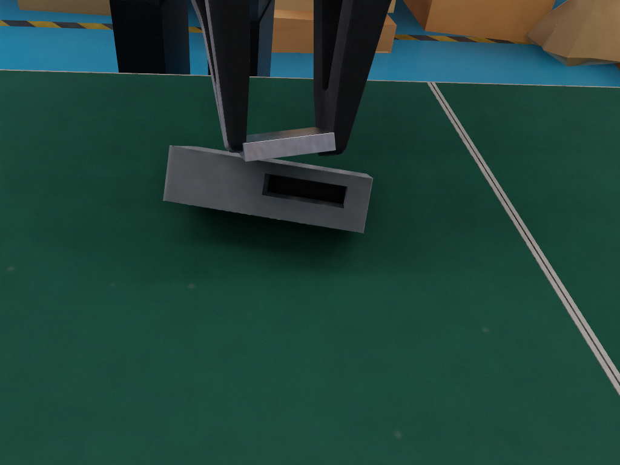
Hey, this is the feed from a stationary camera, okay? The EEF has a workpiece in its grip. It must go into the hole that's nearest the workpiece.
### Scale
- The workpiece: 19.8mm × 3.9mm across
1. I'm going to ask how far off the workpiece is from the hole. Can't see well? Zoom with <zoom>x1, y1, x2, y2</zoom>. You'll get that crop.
<zoom>160, 40, 390, 270</zoom>
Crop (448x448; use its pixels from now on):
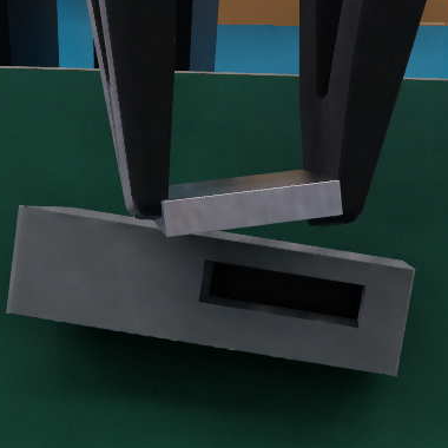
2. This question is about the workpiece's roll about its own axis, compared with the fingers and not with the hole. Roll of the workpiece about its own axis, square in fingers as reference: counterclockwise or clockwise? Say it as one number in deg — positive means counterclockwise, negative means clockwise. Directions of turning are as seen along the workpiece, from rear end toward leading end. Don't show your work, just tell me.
9
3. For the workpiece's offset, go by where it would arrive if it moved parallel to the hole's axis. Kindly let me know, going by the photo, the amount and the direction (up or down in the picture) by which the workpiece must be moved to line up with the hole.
Down, 13.0 mm
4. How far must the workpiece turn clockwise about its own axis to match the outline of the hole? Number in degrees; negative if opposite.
15
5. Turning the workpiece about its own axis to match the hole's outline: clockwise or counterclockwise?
Clockwise
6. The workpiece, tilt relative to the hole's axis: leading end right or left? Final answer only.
Left
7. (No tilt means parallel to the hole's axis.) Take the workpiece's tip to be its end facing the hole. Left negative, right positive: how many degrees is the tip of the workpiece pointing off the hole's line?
-14°
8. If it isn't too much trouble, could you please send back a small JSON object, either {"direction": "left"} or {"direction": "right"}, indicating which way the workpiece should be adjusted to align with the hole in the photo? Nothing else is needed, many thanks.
{"direction": "right"}
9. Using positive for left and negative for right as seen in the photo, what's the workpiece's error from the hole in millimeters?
+6.7 mm
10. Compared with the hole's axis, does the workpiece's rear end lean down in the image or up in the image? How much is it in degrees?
Down, 6°
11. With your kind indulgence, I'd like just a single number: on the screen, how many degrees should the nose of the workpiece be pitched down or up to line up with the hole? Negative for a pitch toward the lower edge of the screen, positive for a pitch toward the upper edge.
-6°
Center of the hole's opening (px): (282, 293)
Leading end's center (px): (227, 193)
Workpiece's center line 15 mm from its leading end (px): (247, 204)
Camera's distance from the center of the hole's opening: 14.5 cm
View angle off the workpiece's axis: 10°
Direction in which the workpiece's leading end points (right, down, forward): [-0.21, -0.24, 0.95]
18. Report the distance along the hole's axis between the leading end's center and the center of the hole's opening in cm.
Hard to tell from nearly end-on: probably 0.00 to 0.70 cm. A look from the side would settle it.
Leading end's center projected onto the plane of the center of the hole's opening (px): (231, 194)
